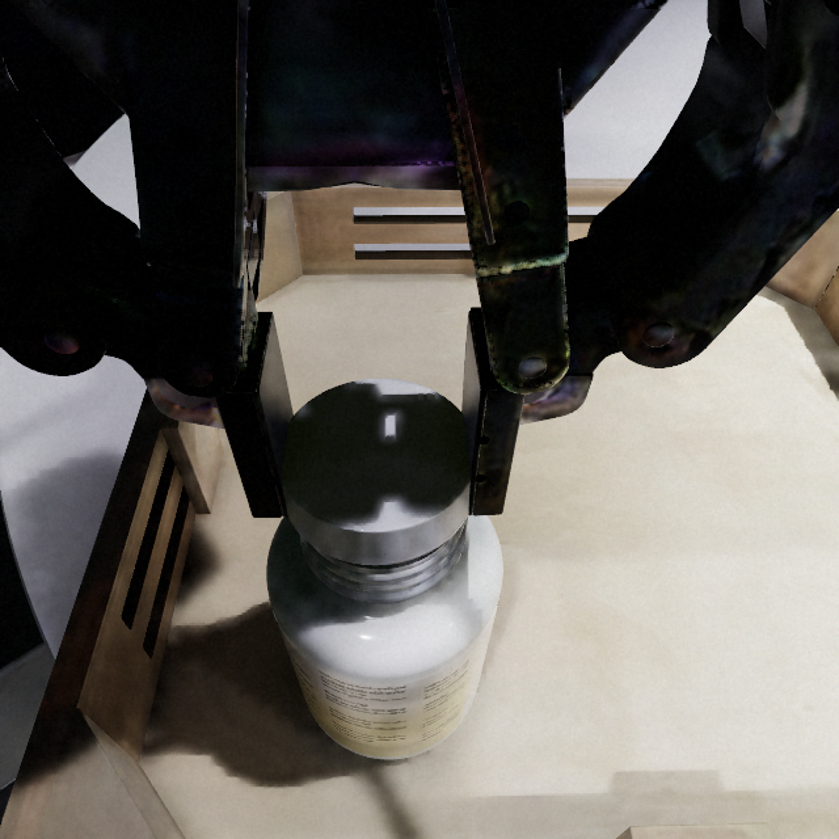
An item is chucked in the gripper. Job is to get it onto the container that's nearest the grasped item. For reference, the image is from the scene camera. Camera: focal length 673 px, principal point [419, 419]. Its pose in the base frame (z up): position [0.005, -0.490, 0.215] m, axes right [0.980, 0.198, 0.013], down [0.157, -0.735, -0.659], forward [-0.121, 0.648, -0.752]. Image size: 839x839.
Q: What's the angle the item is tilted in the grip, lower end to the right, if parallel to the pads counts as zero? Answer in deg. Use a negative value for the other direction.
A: 0
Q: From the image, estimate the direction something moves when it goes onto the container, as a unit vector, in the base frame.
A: [0.00, 0.00, -1.00]
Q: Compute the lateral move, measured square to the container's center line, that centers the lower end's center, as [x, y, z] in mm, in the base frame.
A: [1.1, -2.0, 0.0]
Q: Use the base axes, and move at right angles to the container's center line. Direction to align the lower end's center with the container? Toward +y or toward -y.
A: -y
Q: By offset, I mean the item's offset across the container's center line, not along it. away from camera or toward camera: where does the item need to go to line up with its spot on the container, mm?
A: toward camera, 2.2 mm
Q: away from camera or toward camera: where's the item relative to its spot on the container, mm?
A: away from camera, 2.2 mm
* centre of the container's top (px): [382, 496]
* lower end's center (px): [379, 481]
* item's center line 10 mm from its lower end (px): [377, 450]
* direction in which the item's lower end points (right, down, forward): [-0.01, 0.67, 0.74]
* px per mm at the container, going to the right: 4.8
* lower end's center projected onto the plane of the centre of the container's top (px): [379, 487]
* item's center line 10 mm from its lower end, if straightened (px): [377, 451]
